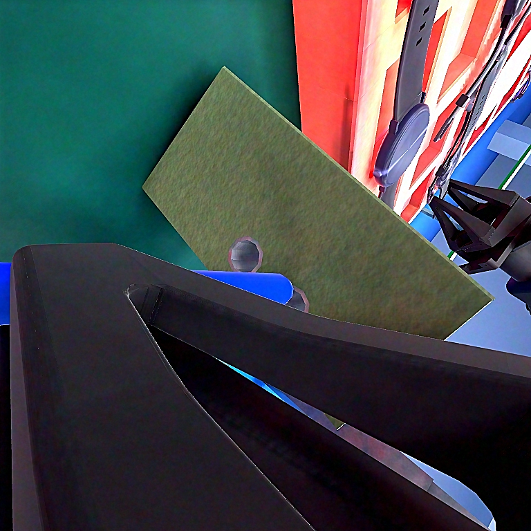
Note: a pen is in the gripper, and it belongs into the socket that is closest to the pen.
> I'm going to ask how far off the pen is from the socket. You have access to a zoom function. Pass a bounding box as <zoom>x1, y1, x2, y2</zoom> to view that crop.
<zoom>250, 220, 380, 350</zoom>
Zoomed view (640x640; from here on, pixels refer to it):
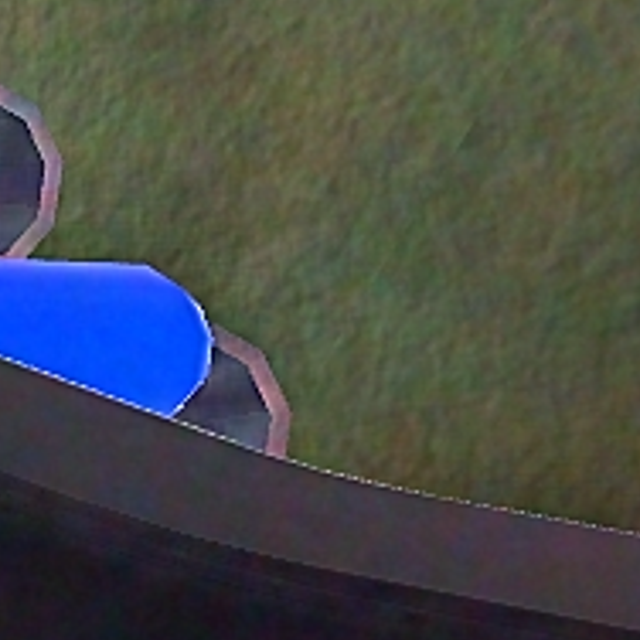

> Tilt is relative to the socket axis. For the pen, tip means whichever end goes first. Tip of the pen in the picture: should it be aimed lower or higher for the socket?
higher

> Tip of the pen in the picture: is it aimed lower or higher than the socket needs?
lower

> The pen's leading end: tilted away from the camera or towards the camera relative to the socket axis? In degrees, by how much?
15° towards

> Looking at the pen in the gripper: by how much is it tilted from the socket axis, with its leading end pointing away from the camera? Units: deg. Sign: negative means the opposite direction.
-15

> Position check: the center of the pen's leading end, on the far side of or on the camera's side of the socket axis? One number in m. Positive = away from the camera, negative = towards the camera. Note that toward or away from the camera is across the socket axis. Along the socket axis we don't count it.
-0.0034

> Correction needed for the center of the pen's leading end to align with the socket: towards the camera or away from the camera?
away

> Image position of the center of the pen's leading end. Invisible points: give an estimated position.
(167, 347)

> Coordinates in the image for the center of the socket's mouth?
(188, 426)

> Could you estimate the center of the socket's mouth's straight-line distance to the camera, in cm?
9.4 cm

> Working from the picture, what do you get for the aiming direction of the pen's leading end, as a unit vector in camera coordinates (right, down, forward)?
[0.67, 0.04, 0.74]

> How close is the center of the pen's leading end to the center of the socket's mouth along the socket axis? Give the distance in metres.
0.0090 m

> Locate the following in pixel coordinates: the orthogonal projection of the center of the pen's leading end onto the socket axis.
(114, 438)

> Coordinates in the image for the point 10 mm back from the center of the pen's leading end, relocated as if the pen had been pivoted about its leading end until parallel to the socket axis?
(72, 353)

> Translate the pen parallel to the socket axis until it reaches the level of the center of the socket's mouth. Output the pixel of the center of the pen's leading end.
(238, 342)

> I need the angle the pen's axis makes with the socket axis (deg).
15
